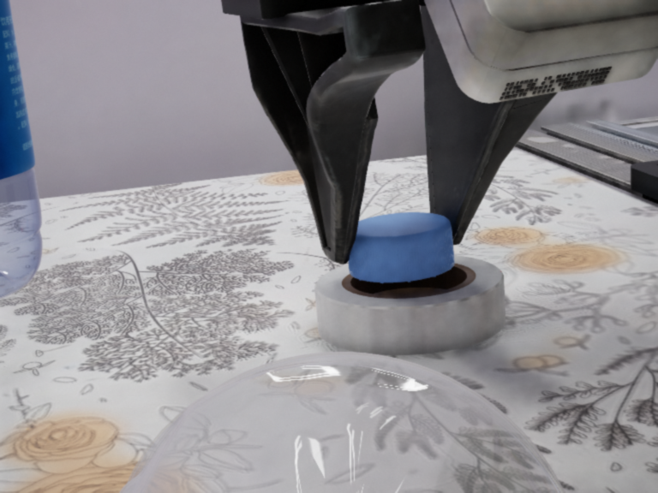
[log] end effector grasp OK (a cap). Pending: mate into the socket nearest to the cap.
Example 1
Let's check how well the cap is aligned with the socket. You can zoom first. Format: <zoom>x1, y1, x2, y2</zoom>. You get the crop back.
<zoom>310, 140, 520, 350</zoom>
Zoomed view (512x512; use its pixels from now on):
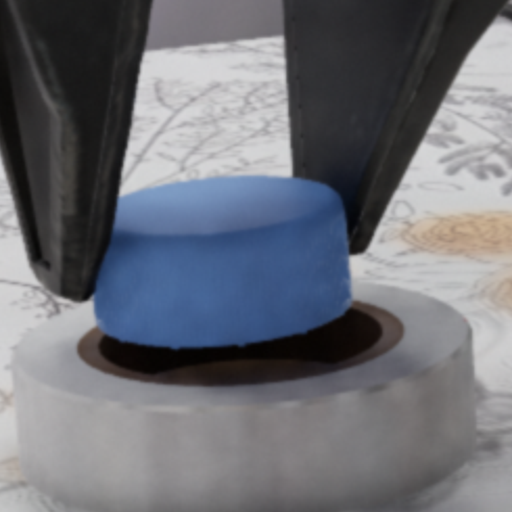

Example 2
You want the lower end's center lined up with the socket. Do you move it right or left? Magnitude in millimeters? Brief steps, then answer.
Lower end at (223, 311), socket at (239, 337)
Gap along the axis ≈ 3.3 mm
Pushed straight in, it lands at (225, 336)
Its miss has a component of 14.4 px left
Scale that way ≈ 7.94 px/mm
Offset = 14.4 / 7.94 = 1.8 mm
Final answer: Right, 1.8 mm

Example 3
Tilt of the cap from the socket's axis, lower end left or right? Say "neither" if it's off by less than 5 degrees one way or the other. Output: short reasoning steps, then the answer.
Lower end at (223, 311)
10 mm back along its center line: (216, 234)
If it were straight, that would be at (218, 234)
The difference has a component of 2.1 px left
At about 8.0 px/mm, that's 2.1 / 8.0 = 0.3 mm
Its top leans asin(0.3 / 10) = 2° that way, so its lower end points right
Final answer: neither

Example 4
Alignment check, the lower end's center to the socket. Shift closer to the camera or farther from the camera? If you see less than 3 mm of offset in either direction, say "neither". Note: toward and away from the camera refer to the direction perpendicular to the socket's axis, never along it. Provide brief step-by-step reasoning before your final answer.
Lower end at (223, 311), socket at (239, 337)
Gap along the axis ≈ 3.3 mm
Pushed straight in, it lands at (225, 336)
Its miss has a component of 1.8 px farther from the camera
Scale that way ≈ 2.21 px/mm
Offset = 1.8 / 2.21 = 0.8 mm
Final answer: neither

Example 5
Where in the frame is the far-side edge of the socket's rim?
(237, 299)

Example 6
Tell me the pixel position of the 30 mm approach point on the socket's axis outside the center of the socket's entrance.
(225, 104)

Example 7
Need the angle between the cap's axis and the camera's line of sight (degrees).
74 degrees

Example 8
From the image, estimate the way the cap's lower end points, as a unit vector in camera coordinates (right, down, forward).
[0.10, 0.96, 0.25]

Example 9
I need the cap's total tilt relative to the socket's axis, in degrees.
2 degrees
